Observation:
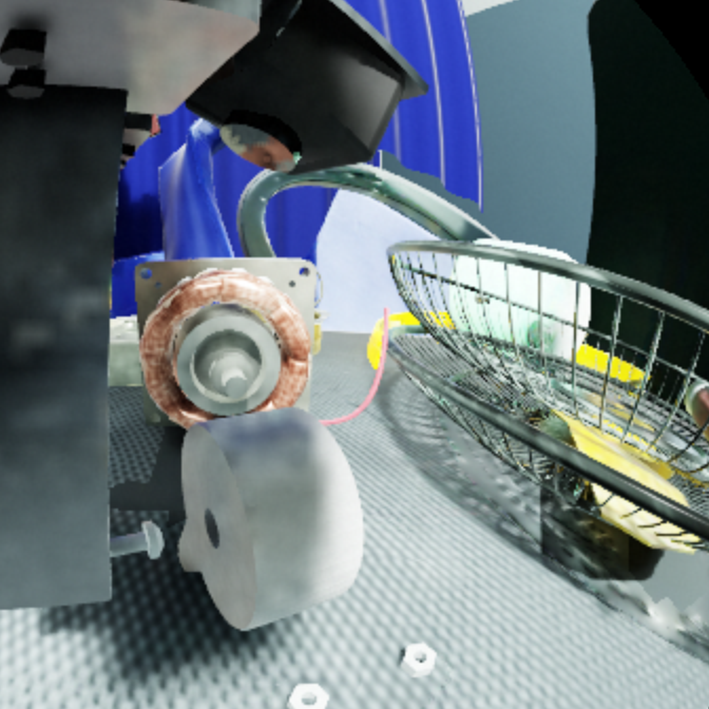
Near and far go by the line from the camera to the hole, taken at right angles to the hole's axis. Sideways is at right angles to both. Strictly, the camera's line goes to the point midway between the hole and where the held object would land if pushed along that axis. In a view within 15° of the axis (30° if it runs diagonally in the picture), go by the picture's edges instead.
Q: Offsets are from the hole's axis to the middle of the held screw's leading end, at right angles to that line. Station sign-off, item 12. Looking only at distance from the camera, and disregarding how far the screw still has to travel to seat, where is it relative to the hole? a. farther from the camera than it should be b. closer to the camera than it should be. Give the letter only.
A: b
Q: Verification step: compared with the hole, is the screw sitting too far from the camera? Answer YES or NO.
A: NO
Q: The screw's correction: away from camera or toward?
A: Away from the camera.
